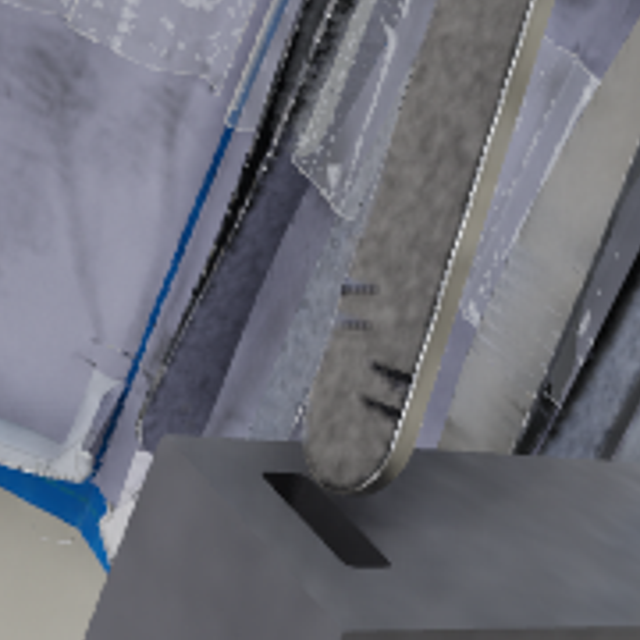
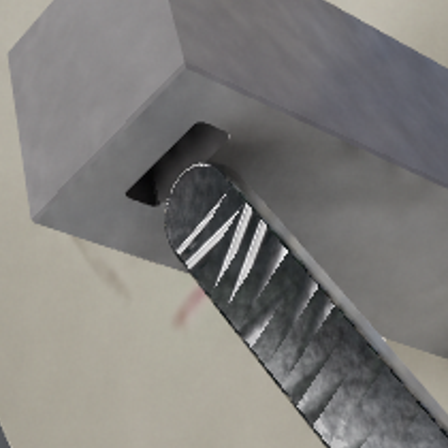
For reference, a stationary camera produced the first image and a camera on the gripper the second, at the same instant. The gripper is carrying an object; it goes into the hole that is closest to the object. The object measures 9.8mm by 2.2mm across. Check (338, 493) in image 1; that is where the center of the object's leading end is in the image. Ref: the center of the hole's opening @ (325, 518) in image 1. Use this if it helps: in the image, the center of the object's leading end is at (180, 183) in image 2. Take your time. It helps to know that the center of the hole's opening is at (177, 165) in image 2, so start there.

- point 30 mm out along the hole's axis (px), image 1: (498, 134)
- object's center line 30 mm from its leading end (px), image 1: (467, 80)
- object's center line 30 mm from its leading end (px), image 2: (352, 390)
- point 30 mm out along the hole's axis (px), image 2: (242, 433)
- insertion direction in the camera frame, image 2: [-0.25, -0.75, 0.61]
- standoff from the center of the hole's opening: 2.2 mm
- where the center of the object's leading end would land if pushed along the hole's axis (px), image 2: (176, 166)
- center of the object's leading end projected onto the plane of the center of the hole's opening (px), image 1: (327, 520)
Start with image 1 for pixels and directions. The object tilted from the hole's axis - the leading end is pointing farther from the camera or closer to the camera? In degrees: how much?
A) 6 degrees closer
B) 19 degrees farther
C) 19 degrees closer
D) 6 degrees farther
C
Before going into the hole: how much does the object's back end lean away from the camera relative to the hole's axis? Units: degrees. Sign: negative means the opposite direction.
19
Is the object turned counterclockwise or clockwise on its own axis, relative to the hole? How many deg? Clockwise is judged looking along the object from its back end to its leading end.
counterclockwise, 2 degrees
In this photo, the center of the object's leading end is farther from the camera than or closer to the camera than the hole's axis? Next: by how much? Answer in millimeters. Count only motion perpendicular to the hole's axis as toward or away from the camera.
closer, 0.1 mm
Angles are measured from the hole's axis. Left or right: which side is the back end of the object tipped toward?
Left
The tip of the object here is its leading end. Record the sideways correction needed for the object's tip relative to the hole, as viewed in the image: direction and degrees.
Left, 7°
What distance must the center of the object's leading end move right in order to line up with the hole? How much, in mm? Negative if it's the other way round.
-0.1
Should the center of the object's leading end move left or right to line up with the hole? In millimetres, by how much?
left, 0.1 mm
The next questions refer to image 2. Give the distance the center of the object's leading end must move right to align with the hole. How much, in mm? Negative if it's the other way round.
0.1
